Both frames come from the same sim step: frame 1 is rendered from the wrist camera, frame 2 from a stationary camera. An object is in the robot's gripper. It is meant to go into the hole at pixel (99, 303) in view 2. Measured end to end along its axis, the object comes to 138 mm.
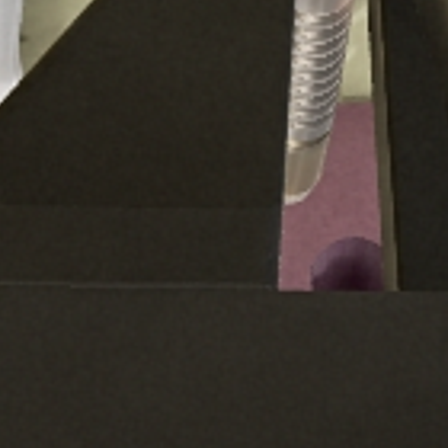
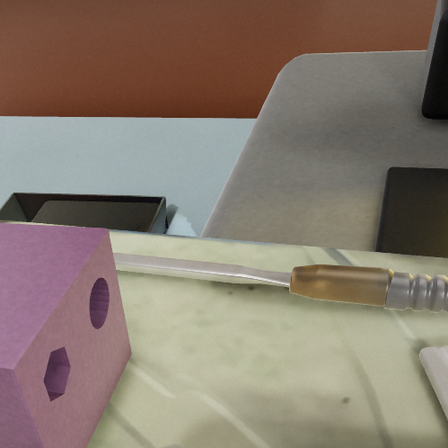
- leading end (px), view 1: (288, 182)
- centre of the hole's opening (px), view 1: (352, 276)
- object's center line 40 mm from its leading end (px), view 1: (309, 37)
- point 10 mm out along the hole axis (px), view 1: (358, 251)
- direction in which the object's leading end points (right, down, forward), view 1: [-0.08, 0.44, 0.90]
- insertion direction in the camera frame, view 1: [-0.07, 0.44, 0.89]
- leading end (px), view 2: (291, 279)
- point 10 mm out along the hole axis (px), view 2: (139, 307)
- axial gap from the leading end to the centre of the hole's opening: 42.5 mm
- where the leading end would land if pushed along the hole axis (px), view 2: (113, 267)
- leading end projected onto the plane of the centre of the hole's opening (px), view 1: (274, 298)
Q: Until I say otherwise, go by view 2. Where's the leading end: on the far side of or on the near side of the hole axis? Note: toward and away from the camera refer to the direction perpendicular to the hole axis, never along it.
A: far side
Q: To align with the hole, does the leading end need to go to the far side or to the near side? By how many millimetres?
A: near side, 7.2 mm
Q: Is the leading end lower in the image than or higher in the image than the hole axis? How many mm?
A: higher, 8.9 mm
